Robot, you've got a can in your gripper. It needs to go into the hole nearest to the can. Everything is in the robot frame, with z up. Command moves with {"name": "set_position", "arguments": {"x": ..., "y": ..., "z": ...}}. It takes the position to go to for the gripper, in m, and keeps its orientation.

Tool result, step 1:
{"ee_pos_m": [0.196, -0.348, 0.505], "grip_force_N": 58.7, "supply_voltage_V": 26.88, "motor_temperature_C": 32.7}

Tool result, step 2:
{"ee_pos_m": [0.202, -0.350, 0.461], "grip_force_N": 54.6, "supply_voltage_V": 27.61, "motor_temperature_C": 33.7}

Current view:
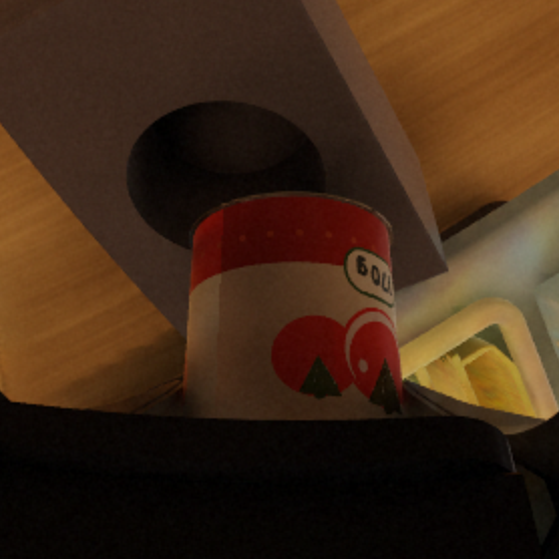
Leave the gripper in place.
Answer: {"name": "set_position", "arguments": {"x": 0.202, "y": -0.350, "z": 0.461}}
